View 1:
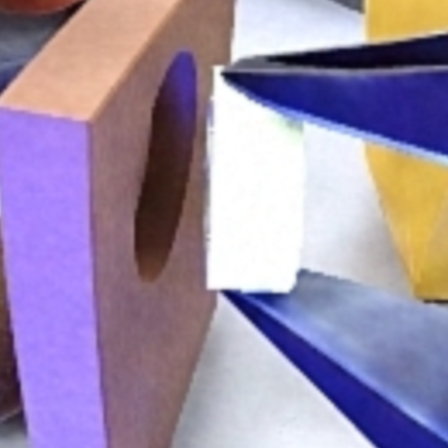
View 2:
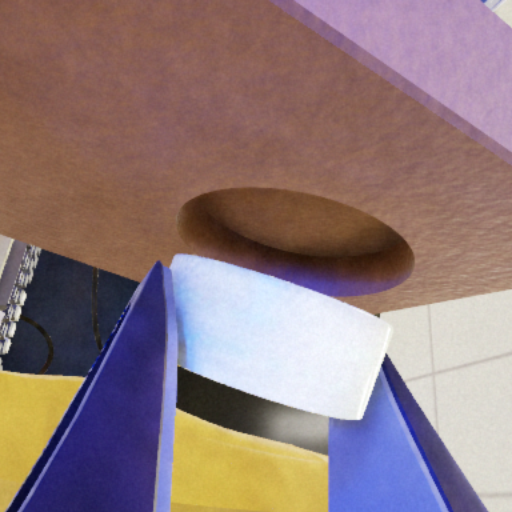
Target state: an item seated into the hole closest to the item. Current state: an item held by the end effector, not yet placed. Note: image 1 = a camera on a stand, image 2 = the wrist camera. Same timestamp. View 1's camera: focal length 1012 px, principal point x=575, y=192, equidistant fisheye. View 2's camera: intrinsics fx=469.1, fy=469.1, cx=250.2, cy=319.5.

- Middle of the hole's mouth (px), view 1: x=167, y=167
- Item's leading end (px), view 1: x=207, y=177
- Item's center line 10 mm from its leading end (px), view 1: x=254, y=178
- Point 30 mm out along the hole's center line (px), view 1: x=306, y=190
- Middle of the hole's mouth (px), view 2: x=291, y=254
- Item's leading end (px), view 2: x=282, y=293
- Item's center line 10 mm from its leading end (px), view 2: x=266, y=340
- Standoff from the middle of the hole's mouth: 8.8 mm
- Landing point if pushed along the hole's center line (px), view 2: x=291, y=252
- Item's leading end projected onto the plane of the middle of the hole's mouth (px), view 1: x=166, y=170

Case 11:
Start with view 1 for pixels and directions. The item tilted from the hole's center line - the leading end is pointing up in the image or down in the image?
Down

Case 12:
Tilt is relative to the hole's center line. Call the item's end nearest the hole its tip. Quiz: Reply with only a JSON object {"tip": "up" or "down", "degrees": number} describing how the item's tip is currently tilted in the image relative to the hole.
{"tip": "down", "degrees": 7.4}

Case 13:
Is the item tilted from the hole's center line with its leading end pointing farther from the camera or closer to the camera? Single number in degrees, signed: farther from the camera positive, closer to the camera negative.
-12.2

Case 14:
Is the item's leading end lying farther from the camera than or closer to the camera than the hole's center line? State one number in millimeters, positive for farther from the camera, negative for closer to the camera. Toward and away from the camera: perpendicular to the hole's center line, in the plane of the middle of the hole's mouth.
-0.3

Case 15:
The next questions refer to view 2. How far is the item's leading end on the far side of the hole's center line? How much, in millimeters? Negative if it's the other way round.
-0.7
